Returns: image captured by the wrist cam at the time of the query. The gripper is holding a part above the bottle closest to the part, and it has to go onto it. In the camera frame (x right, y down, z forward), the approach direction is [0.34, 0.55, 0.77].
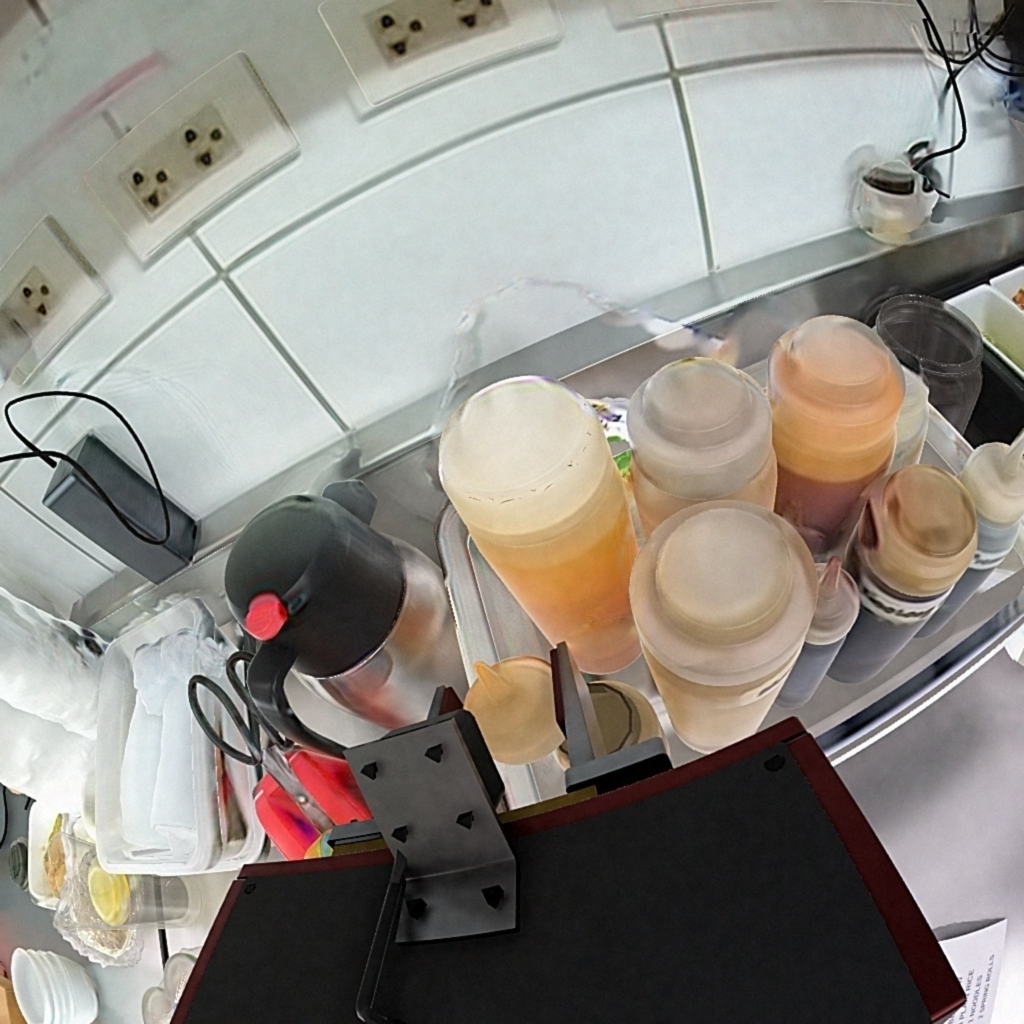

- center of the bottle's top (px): [591, 721]
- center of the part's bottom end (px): [525, 717]
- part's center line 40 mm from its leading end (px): [478, 666]
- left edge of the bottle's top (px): [550, 725]
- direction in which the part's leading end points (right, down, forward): [0.41, 0.71, 0.57]
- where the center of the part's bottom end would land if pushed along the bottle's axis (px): [545, 729]
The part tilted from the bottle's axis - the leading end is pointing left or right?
right
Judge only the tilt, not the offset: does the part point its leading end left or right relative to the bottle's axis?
right
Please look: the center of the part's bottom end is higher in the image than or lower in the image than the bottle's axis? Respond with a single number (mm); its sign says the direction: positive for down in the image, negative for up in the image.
+1.7
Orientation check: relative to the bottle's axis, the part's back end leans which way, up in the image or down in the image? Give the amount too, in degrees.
up, 14°
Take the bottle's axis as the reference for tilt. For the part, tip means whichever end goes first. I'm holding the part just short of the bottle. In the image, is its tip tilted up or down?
Down
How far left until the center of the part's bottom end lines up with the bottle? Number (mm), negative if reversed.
-20.6
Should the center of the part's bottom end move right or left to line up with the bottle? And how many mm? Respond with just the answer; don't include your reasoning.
right, 20.6 mm
